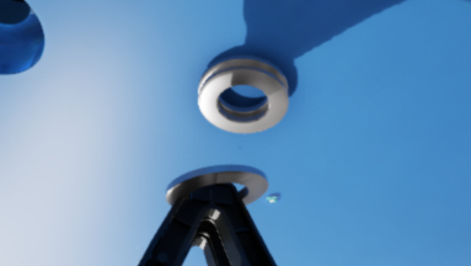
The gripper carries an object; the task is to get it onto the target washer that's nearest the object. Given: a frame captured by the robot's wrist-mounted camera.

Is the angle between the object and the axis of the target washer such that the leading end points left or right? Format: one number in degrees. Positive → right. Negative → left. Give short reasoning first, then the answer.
Leading end at (216,186)
10 mm back along its center line: (221,219)
If it were straight, that would be at (214,216)
The difference has a component of 7.0 px right
At about 3.58 px/mm, that's 7.0 / 3.58 = 2.0 mm
Its tail end leans asin(2.0 / 10) = 12° that way, so its leading end points left
So: -12
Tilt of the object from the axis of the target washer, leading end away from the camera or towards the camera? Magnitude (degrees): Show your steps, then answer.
If it were straight, the object would be seen about 55° from end-on
It's seen about 68° from end-on
Its tail end leans 68 - 55 = 13° away from the camera, so its leading end points towards the camera
So: Towards, 13°
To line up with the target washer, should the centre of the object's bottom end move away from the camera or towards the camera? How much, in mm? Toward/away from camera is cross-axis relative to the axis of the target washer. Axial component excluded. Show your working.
Leading end at (216,186), target washer at (243,104)
Gap along the axis ≈ 30.7 mm
Pushed straight on, it lands at (222,111)
Its miss has a component of 7.3 px away from the camera
Scale that way ≈ 2.1 px/mm
Offset = 7.3 / 2.1 = 3.5 mm
So: Towards, 3.5 mm
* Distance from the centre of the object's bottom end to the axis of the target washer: 7.5 mm
